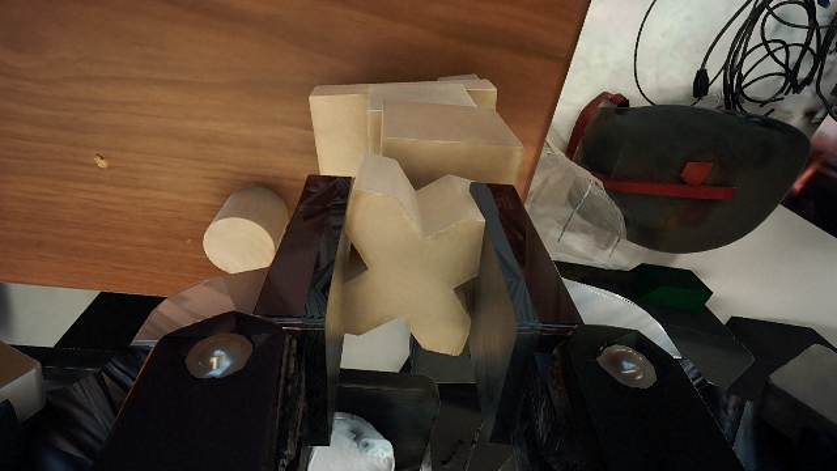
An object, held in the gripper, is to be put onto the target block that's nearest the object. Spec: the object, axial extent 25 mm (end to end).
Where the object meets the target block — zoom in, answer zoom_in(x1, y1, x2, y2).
zoom_in(110, 30, 540, 460)
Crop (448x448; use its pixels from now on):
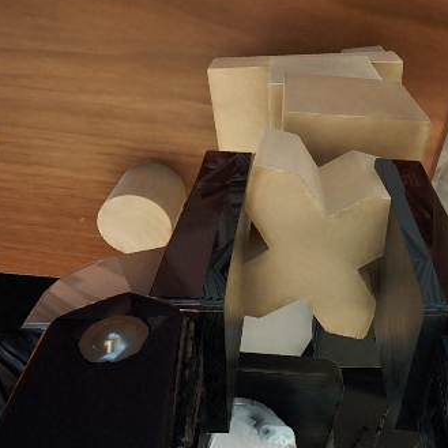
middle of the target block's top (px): (350, 183)
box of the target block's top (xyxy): [276, 110, 434, 243]
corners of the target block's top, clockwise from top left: (282, 110), (434, 121), (406, 243), (276, 238)
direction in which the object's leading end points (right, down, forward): [-0.06, -0.38, 0.92]
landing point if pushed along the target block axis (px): (307, 186)
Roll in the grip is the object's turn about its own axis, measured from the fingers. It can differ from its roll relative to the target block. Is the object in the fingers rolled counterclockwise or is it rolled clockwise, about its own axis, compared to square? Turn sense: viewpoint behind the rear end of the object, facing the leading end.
clockwise
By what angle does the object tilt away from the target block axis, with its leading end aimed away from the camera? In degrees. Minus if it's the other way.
+9
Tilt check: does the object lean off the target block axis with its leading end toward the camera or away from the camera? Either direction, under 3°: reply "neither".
away
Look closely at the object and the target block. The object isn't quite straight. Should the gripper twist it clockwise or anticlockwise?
anticlockwise
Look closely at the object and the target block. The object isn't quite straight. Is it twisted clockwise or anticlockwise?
clockwise
